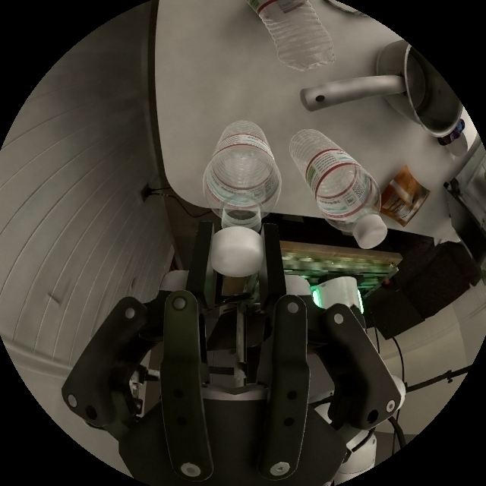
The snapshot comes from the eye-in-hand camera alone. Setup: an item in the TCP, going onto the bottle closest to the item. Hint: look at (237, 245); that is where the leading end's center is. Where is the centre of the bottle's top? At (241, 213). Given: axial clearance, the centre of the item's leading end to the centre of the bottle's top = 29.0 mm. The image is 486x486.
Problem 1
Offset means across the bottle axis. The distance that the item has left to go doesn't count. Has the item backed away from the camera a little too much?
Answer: No
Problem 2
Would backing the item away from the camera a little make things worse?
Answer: No
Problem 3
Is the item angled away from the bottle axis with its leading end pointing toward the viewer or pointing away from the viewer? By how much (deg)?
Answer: Away, 0.3°
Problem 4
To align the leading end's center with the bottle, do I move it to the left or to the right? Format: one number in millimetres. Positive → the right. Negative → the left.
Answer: 1.8
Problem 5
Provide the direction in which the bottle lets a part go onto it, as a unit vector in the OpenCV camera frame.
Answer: [0.01, -0.75, 0.66]
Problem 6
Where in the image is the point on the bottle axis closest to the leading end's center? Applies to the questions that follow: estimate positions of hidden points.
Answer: (240, 248)
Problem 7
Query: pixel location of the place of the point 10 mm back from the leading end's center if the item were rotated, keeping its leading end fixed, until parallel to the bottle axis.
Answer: (236, 261)
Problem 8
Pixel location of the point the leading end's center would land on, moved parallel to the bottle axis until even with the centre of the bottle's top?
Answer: (238, 211)
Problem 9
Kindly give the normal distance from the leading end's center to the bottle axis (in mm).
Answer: 2.6 mm
